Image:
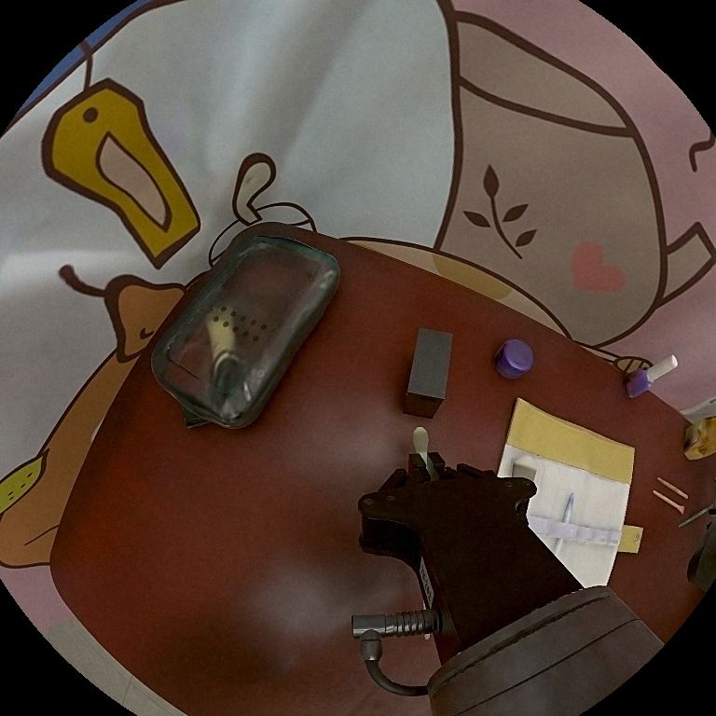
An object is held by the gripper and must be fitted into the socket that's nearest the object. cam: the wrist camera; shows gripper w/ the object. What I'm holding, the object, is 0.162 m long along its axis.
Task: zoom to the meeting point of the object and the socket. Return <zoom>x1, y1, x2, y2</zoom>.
<zoom>380, 360, 480, 460</zoom>
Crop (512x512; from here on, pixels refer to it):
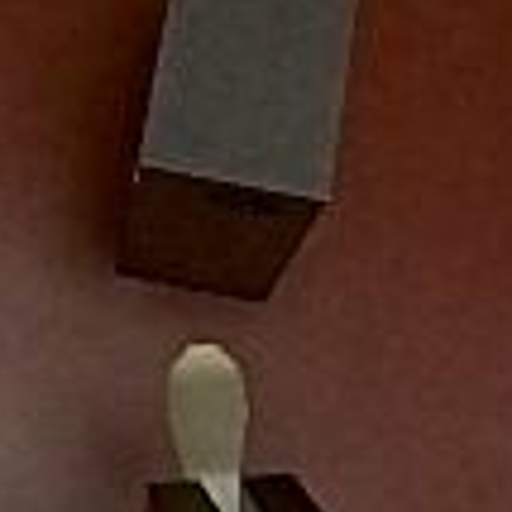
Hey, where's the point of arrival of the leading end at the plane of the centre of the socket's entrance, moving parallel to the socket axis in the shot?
[227, 208]
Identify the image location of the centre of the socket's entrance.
[241, 202]
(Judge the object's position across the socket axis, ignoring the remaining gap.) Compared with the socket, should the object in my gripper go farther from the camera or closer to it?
It should go closer to the camera.
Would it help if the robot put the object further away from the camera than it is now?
No
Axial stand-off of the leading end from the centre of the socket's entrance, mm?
20.3 mm
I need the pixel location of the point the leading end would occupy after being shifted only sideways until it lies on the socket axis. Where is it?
[215, 343]
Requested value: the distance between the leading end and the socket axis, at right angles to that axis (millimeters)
4.2 mm
